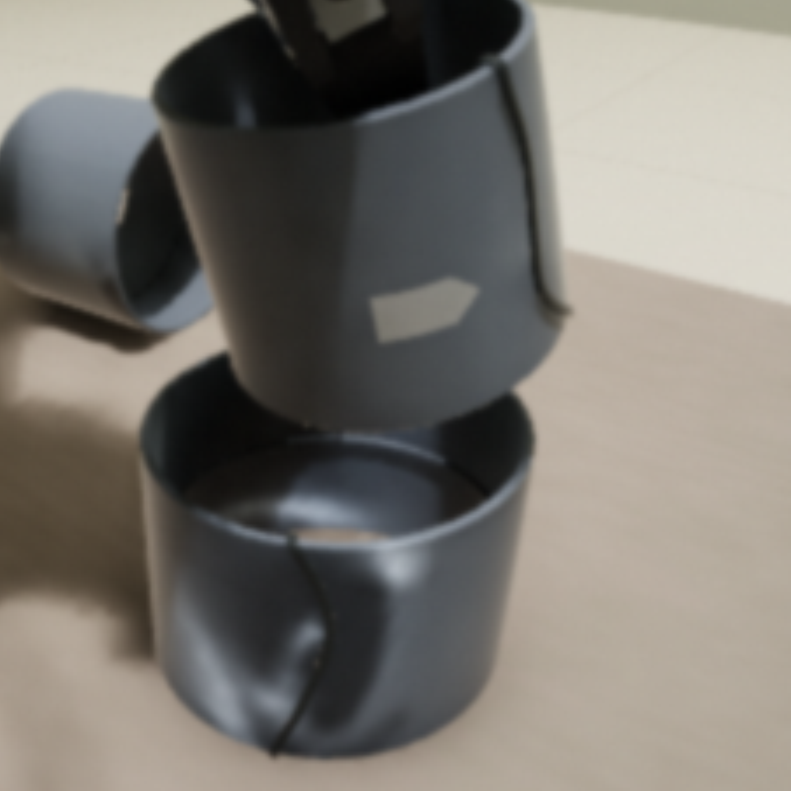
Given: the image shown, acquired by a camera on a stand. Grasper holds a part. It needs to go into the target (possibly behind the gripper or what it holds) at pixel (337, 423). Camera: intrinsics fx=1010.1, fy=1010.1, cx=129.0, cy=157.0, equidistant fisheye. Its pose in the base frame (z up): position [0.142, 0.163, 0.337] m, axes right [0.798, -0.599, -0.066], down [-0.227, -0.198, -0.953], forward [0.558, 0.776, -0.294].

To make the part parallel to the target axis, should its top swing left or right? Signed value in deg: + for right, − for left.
11.1

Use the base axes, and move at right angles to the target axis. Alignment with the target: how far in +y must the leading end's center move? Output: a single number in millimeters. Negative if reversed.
15.5

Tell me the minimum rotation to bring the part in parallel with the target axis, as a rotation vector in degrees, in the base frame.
[3, 14, 0]

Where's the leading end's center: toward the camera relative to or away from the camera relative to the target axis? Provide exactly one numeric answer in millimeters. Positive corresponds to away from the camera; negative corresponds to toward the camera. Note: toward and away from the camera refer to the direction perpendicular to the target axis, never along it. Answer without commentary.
-8.9

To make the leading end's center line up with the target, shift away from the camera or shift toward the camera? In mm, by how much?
away, 8.9 mm

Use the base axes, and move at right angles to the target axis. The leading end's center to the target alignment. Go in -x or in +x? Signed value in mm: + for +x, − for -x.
-1.4

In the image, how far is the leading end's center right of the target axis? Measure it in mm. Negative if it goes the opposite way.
12.8

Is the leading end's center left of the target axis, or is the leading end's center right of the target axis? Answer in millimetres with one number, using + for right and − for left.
12.8

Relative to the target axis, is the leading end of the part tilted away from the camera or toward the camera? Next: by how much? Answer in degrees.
away, 9.2 deg

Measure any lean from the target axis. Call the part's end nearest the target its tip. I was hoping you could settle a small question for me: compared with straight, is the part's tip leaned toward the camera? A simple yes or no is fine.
No

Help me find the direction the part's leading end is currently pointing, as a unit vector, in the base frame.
[0.24, -0.05, -0.97]

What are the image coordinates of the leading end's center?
[401, 321]

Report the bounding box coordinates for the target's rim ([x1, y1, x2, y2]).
[147, 336, 525, 541]

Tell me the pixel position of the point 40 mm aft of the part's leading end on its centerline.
[366, 147]

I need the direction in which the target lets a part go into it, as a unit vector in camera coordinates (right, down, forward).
[0.07, 0.95, 0.29]

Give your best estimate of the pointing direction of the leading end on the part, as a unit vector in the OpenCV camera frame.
[0.29, 0.88, 0.38]

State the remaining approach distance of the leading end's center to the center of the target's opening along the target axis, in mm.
30.4 mm

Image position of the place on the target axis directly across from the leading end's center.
[340, 301]

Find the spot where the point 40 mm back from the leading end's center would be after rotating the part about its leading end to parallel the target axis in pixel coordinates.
[407, 131]

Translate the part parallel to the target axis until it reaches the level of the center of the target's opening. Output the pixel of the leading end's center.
[394, 446]
